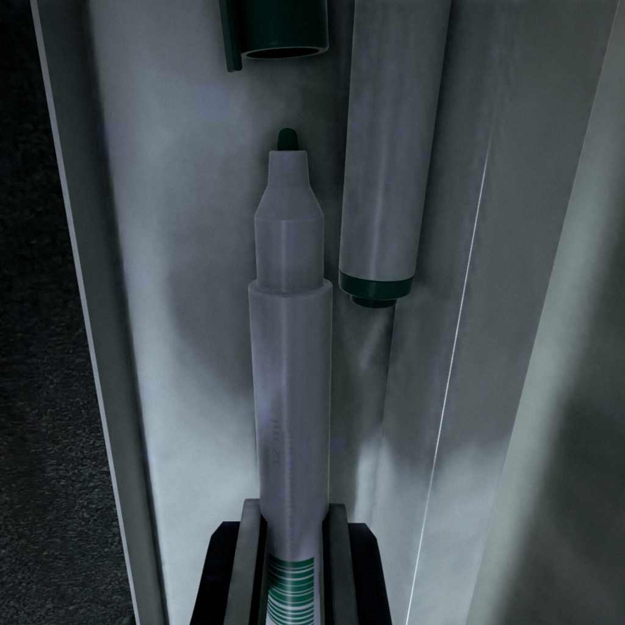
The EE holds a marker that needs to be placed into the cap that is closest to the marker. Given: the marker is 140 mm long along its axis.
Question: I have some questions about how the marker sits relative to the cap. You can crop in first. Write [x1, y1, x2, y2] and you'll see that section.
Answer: [110, 0, 420, 310]
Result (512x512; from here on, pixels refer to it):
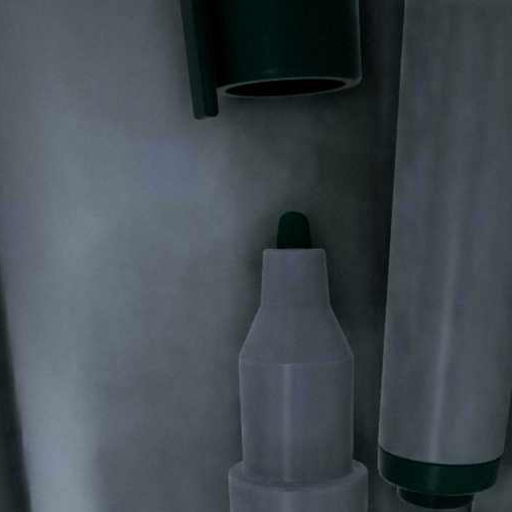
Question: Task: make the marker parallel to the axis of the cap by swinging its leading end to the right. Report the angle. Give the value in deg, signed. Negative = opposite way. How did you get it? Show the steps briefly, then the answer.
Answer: Leading end at (293, 211)
30 mm back along its center line: (298, 468)
If it were straight, that would be at (313, 462)
The difference has a component of 15.2 px to the left
At about 7.84 px/mm, that's 15.2 / 7.84 = 1.9 mm
Its rear end leans asin(1.9 / 30) = 4° that way, so its leading end points to the right
=> -4
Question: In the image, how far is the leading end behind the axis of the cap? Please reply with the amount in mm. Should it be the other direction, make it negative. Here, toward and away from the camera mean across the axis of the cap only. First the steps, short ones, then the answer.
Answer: Leading end at (293, 211), cap at (285, 88)
Gap along the axis ≈ 13.0 mm
Pushed straight in, it lands at (283, 78)
Its miss has a component of 9.4 px toward the viewer
Scale that way ≈ 1.22 px/mm
Offset = 9.4 / 1.22 = 7.7 mm
=> -7.7
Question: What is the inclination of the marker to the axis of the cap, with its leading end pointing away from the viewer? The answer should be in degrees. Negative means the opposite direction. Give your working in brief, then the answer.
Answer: If it were straight, the marker would be seen about 91° from end-on
It's seen about 86° from end-on
Its rear end leans 91 - 86 = 5° toward the viewer, so its leading end points away from the viewer
=> +5
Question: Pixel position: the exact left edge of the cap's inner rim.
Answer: (225, 91)
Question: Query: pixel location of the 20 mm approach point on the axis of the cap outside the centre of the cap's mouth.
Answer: (299, 269)
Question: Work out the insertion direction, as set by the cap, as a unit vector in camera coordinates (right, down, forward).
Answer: [-0.06, -0.91, -0.40]
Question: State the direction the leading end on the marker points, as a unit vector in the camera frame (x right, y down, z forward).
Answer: [0.00, -0.95, -0.32]
